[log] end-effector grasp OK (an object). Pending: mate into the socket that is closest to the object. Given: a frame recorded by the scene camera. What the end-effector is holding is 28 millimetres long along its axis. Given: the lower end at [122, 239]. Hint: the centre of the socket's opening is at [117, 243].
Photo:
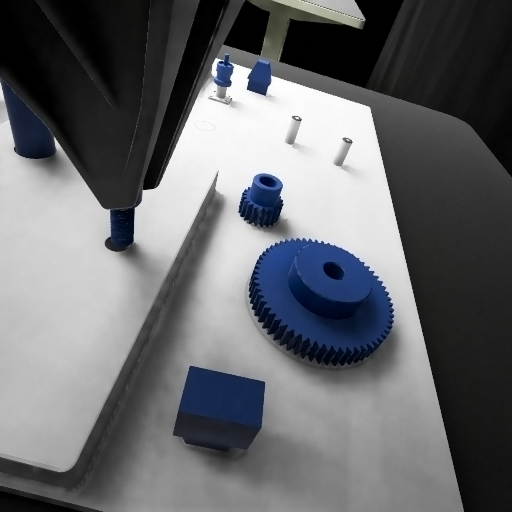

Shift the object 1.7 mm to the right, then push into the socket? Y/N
No. That move goes the wrong way. Shift the object 1.7 mm to the left. Then guide it straight in.

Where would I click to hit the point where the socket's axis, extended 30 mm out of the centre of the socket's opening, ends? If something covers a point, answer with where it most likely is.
[116, 175]

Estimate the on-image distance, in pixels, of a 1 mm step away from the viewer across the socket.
1.8

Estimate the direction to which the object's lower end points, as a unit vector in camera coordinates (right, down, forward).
[-0.26, 0.68, 0.69]

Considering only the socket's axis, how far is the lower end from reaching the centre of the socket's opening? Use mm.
1.9 mm

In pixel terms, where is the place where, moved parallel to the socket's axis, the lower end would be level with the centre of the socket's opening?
[122, 243]

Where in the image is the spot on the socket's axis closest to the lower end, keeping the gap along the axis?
[117, 239]

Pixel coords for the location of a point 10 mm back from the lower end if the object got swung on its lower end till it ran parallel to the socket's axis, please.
[122, 219]
